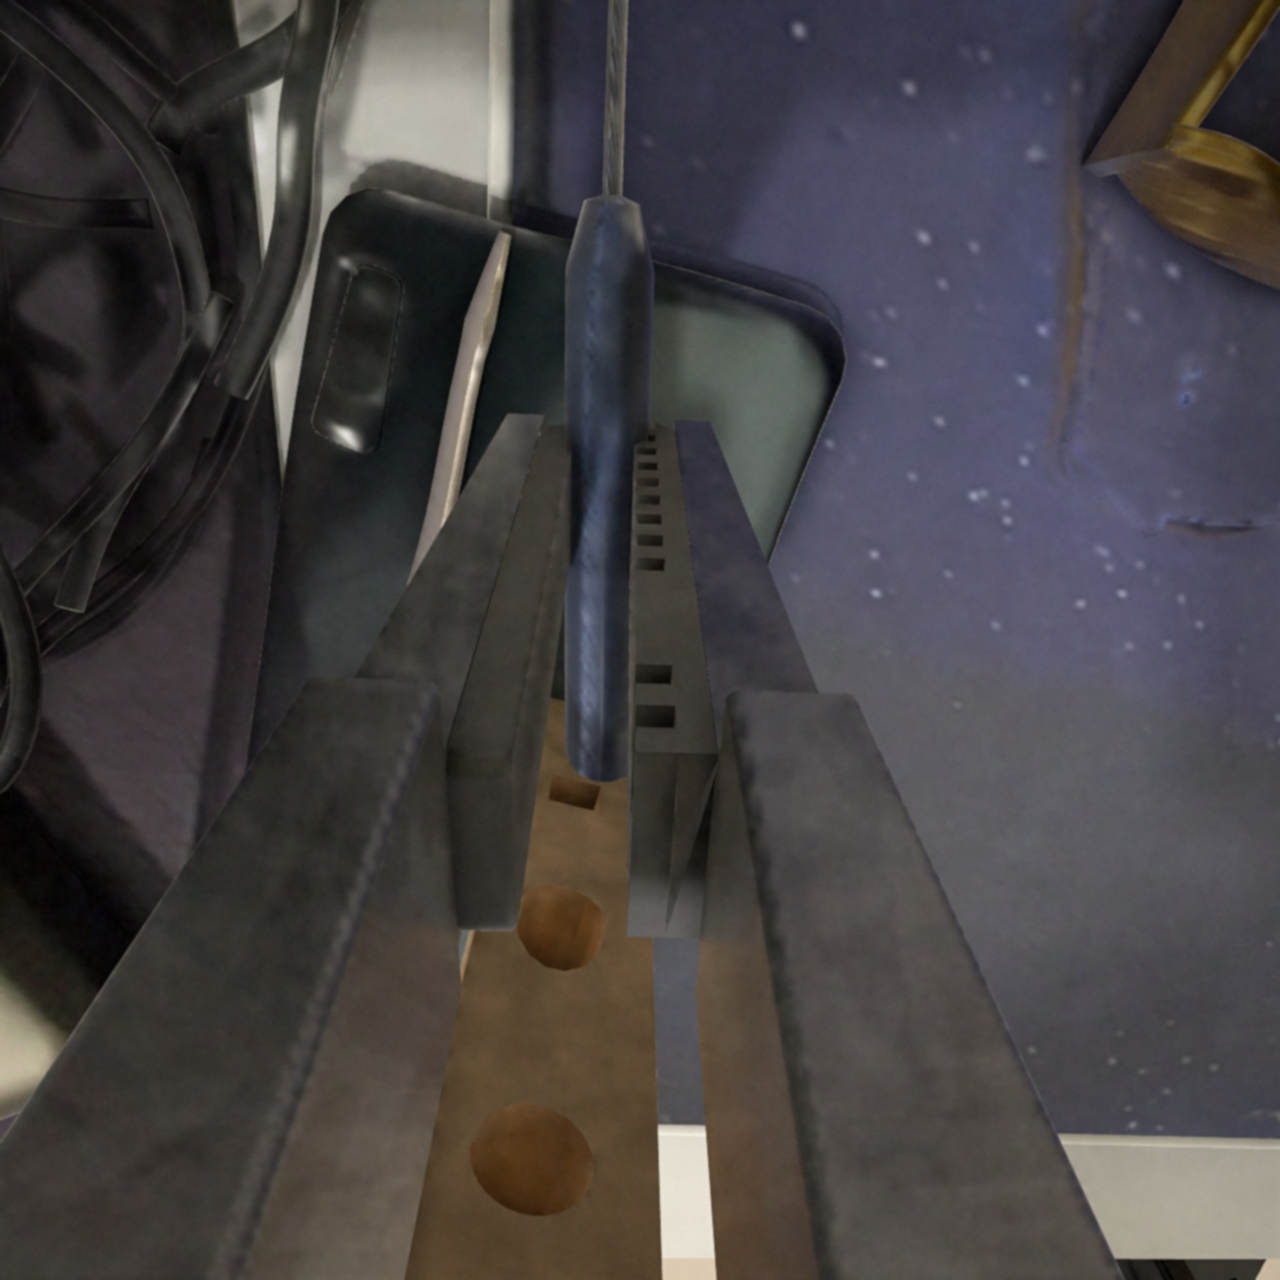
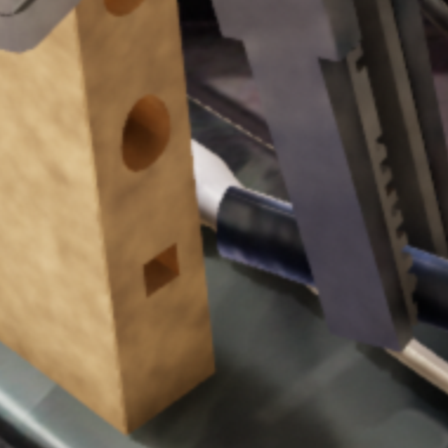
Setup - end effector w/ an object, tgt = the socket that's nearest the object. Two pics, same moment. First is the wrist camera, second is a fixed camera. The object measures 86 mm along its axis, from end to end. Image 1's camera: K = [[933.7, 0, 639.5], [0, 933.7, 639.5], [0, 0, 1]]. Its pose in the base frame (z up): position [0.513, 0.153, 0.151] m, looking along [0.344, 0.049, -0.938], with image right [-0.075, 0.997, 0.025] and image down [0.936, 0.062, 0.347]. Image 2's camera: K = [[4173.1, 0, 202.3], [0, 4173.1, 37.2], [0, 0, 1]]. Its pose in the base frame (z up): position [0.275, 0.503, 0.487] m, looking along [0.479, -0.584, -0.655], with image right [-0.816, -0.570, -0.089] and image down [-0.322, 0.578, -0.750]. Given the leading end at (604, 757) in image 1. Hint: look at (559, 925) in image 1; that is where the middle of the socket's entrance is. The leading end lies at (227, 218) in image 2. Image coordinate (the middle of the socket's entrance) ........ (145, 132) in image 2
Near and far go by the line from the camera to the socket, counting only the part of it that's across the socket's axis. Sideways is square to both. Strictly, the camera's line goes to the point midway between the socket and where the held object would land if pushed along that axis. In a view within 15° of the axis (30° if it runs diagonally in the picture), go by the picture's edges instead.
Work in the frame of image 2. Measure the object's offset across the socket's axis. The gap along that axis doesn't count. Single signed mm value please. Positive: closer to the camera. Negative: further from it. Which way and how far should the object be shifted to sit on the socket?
5.8

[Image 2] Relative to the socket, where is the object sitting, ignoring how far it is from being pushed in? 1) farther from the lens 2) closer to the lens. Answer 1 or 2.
1

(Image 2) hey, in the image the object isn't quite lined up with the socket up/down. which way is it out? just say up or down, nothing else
down

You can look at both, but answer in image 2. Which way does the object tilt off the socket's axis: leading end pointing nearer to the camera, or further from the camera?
Nearer

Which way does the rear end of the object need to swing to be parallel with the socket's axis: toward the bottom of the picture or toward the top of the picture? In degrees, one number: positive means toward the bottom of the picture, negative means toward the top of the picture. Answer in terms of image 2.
13
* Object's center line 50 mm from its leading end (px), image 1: (612, 256)
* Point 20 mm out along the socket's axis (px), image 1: (609, 764)
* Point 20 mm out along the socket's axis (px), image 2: (237, 193)
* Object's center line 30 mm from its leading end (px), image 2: (401, 279)
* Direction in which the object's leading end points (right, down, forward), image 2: [-0.84, -0.27, 0.47]
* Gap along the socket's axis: 17.0 mm
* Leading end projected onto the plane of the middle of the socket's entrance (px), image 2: (149, 167)
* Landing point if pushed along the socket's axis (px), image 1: (564, 886)

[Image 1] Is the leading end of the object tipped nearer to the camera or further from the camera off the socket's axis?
Further
